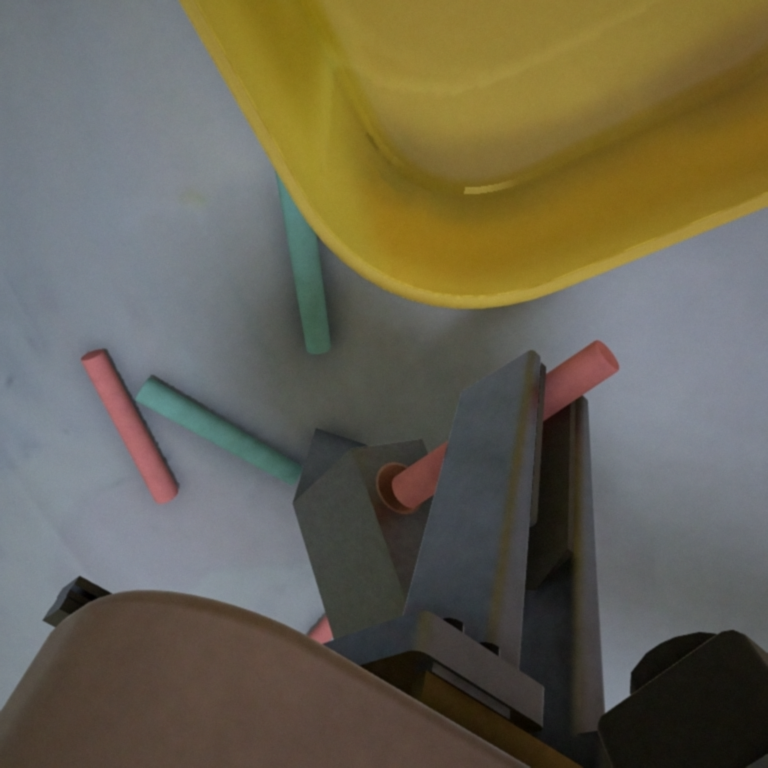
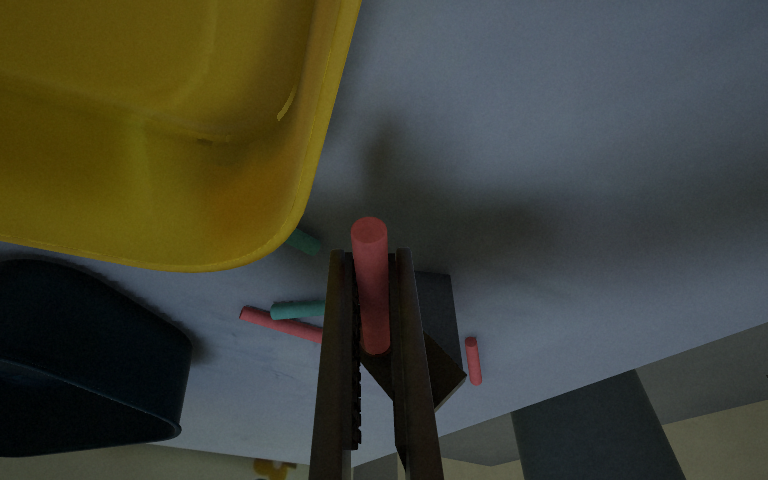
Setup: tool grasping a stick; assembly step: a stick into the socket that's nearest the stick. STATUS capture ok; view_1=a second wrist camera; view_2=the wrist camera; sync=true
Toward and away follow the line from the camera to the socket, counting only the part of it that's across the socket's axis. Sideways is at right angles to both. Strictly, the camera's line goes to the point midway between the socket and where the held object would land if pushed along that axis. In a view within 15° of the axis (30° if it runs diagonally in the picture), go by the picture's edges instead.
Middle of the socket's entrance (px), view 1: (400, 487)
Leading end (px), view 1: (404, 492)
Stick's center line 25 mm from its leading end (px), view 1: (464, 451)
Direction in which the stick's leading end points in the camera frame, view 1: [-0.66, 0.54, 0.52]
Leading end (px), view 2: (377, 341)
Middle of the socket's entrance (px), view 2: (377, 336)
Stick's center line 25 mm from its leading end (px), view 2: (375, 314)
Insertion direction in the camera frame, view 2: [0.18, 0.41, 0.90]
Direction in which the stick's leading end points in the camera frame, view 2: [0.01, 0.60, 0.80]
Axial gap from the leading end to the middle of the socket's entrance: 2.9 mm
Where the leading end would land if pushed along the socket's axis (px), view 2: (378, 342)
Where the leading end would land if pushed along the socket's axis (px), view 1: (399, 495)

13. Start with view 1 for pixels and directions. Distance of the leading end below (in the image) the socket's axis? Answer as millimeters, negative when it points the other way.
1.8

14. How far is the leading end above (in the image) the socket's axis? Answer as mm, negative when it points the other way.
-1.8

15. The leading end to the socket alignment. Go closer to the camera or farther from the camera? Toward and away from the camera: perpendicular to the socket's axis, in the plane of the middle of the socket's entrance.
Farther

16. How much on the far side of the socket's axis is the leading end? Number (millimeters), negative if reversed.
-2.0

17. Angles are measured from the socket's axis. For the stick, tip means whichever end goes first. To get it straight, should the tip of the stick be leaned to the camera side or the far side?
Lean it 15° to the far side.

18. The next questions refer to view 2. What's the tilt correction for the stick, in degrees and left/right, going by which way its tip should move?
9° right

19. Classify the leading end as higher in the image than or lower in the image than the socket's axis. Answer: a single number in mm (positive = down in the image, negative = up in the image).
2.6

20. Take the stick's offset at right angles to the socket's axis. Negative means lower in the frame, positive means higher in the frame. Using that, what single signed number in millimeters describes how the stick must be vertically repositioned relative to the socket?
+2.6 mm
